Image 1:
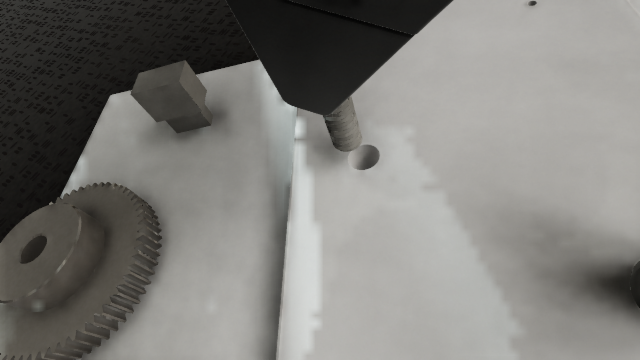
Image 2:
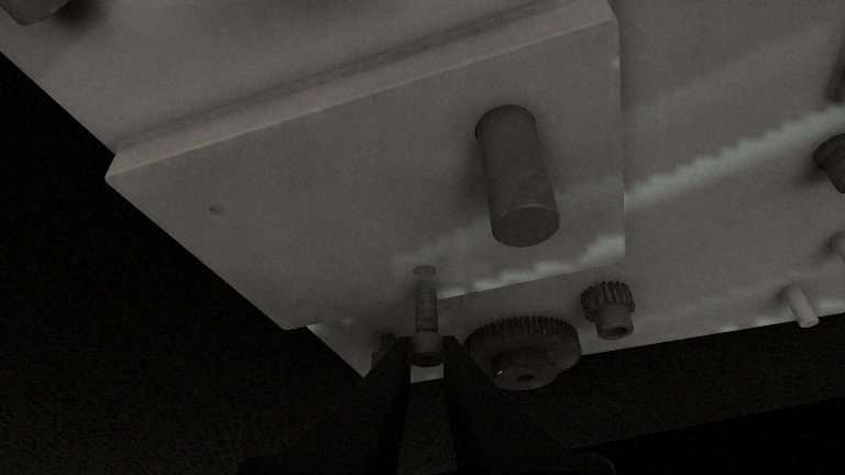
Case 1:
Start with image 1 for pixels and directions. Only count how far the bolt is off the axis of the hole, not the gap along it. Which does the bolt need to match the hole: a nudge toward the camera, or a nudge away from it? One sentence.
It needs a nudge toward the camera.
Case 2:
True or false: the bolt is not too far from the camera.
False
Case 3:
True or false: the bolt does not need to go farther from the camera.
True
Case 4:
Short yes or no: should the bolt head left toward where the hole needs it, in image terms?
No
